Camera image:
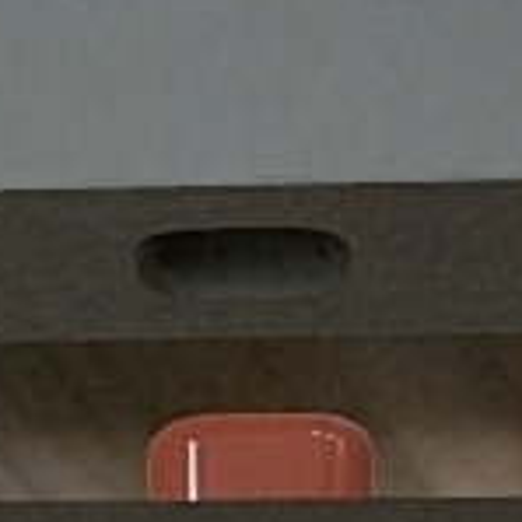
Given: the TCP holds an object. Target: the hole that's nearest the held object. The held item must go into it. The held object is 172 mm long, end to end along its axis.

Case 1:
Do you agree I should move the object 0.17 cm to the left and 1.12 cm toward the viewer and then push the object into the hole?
No. That move goes the wrong way. Move the object 0.17 cm to the left and 1.12 cm away from the viewer. Then slide it straight in.
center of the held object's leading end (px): (261, 424)
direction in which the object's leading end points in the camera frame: [-0.01, -0.96, 0.26]
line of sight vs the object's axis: 68 degrees
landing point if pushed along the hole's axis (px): (260, 207)
